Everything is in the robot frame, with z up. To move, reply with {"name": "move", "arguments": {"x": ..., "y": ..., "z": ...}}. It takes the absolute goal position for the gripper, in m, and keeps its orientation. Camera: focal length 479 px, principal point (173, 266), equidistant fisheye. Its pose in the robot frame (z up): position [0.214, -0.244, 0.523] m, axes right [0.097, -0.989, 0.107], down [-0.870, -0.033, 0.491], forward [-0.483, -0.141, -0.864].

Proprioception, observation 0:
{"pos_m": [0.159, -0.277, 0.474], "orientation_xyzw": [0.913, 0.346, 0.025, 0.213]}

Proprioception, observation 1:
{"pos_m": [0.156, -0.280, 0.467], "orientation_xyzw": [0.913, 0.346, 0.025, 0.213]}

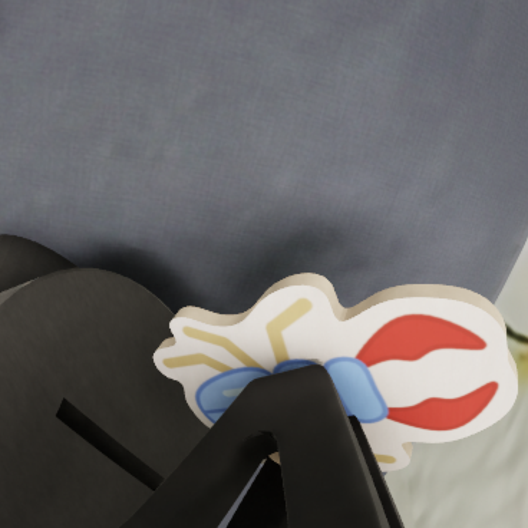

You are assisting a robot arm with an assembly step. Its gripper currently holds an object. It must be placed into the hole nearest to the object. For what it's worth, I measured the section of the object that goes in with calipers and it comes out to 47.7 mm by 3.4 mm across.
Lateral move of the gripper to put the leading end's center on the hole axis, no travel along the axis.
{"name": "move", "arguments": {"x": 0.147, "y": -0.283, "z": 0.474}}
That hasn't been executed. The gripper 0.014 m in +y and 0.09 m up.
{"name": "move", "arguments": {"x": 0.156, "y": -0.266, "z": 0.557}}
